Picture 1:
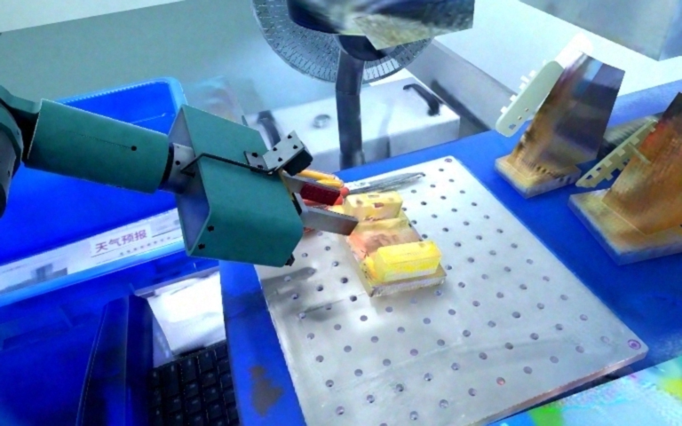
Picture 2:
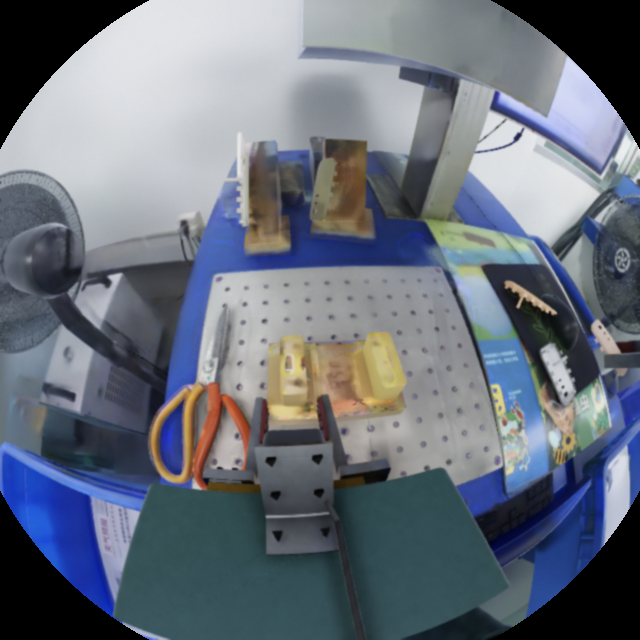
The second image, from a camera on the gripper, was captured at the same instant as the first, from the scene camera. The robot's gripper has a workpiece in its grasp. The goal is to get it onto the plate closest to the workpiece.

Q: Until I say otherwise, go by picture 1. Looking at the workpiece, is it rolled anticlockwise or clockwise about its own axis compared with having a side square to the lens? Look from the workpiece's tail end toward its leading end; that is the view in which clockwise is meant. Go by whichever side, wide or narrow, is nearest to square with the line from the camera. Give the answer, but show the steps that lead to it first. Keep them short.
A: Across its leading end, its midline runs from (345, 253) to (416, 243)
Square to the camera, that would run from (344, 237) to (420, 259)
So it's rolled about 35° anticlockwise
Answer: anticlockwise
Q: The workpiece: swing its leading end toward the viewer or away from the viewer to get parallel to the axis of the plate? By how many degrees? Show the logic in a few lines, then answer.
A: Leading end at (382, 248)
30 mm back along its center line: (389, 224)
If it were straight, that would be at (381, 224)
The difference has a component of 0.8 px away from the viewer
At about 0.72 px/mm, that's 0.8 / 0.72 = 1.1 mm
Its tail end leans asin(1.1 / 30) = 2° that way, so its leading end points toward the viewer
Answer: away, 2°
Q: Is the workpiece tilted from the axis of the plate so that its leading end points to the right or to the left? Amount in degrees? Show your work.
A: Leading end at (382, 248)
30 mm back along its center line: (389, 224)
If it were straight, that would be at (381, 224)
The difference has a component of 7.4 px to the right
At about 1.11 px/mm, that's 7.4 / 1.11 = 6.7 mm
Its tail end leans asin(6.7 / 30) = 13° that way, so its leading end points to the left
Answer: left, 13°
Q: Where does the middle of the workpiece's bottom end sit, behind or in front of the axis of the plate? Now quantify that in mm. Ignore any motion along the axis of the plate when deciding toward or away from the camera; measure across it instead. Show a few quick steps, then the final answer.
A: Picture 1: leading end at (382, 248), plate at (407, 269)
Picture 2: leading end at (332, 382), plate at (348, 368)
Let g be the gap along the axis, d the offset away from picture 1's camera, and s the offset to the right in picture 1
s ≈ -24.0 mm
In picture 1 it looks 18.6 mm out along the axis: 0.7 g + 0.72 d + 0.03 s = 18.6
In picture 2 it looks -8.6 mm across the axis (right is positive): -1.0 d - 0.05 s = -8.6
Solving: g = 17.5 mm, d = 9.8 mm
Answer: behind, 9.8 mm
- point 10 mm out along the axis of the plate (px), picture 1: (407, 261)
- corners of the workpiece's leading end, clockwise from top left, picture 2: (269, 350), (382, 346), (402, 414), (268, 425)
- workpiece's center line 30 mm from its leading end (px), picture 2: (337, 363)
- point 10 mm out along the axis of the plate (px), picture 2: (350, 365)
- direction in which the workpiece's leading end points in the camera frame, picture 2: [-0.07, 0.70, 0.71]
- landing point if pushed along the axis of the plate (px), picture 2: (331, 388)
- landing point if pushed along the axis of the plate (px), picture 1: (382, 261)
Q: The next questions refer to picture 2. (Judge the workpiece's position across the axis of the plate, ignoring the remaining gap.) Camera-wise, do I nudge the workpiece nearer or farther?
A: farther
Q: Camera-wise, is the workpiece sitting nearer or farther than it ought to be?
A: nearer
